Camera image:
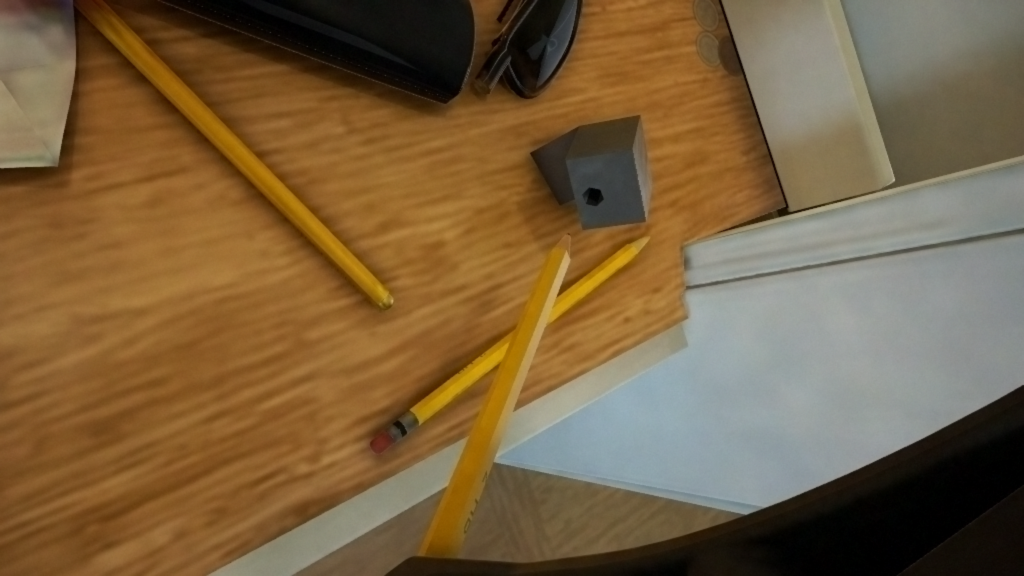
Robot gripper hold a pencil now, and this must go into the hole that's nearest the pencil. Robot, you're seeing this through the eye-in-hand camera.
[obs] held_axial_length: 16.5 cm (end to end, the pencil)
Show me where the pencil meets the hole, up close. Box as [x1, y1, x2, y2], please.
[510, 140, 660, 290]
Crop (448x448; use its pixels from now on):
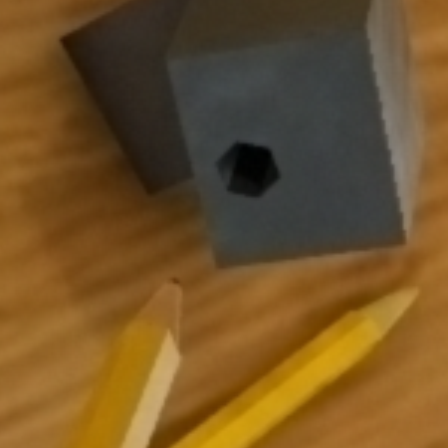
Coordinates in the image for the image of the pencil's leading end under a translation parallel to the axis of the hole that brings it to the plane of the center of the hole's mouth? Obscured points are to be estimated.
(223, 140)
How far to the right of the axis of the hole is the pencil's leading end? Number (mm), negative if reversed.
-4
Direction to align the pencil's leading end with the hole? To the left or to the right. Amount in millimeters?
Right, 4 mm
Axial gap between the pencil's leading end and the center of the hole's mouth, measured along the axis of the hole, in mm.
37 mm
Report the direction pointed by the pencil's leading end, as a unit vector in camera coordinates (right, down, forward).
[0.28, -0.58, 0.77]
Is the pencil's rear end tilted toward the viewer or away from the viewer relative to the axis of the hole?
Away
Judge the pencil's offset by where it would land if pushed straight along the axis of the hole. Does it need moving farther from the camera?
Yes.
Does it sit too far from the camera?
No.
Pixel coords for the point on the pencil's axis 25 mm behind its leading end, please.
(125, 403)
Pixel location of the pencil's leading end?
(175, 281)
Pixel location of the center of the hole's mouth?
(247, 170)
